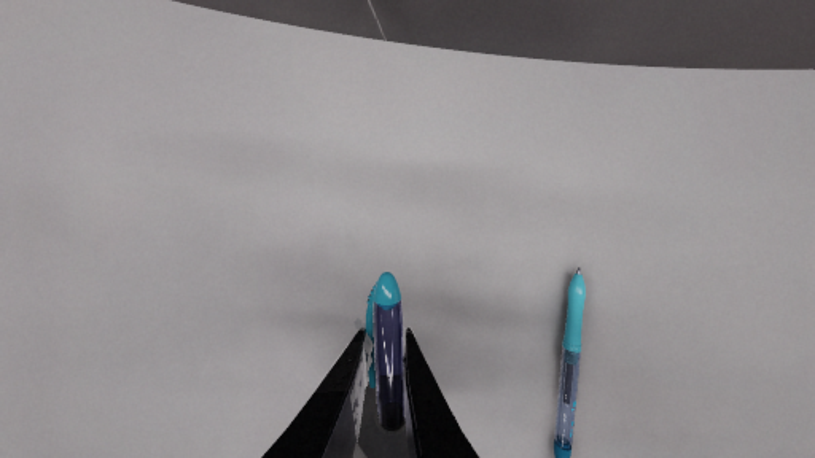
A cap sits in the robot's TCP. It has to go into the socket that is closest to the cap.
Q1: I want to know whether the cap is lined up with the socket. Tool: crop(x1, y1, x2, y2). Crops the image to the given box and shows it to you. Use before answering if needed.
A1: crop(280, 288, 450, 458)
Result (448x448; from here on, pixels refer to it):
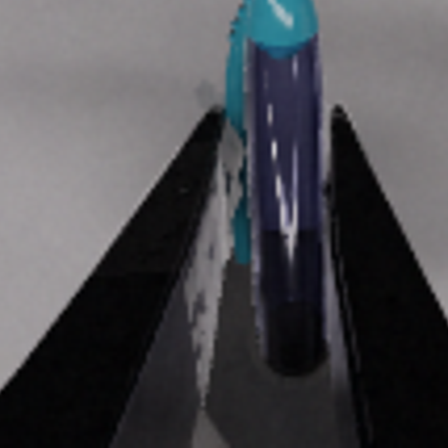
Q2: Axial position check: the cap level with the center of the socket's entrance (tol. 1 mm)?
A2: no
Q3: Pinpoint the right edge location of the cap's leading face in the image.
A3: (328,331)
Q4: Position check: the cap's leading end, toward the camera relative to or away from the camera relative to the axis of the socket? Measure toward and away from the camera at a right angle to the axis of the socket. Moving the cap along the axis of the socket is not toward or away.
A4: toward
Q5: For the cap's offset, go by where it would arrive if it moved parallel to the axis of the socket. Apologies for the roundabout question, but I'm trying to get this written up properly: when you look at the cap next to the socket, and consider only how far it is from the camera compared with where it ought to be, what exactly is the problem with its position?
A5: It's too close to the camera
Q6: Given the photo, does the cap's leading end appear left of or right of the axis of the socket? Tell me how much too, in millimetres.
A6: 0.4 mm left
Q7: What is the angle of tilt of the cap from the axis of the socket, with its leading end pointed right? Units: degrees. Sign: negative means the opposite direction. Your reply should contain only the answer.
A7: 1
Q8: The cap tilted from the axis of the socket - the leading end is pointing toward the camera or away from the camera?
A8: toward
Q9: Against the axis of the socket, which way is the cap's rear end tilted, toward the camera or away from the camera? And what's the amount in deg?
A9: 4 deg away
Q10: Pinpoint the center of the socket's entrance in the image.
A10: (295,336)
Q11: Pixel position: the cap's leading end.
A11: (293,334)
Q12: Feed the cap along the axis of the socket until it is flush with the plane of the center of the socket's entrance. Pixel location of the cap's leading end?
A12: (293,352)
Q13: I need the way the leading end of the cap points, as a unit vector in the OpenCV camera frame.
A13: [0.01, 0.97, 0.23]
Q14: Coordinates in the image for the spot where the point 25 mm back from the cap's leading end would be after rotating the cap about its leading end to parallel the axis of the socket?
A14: (291,216)
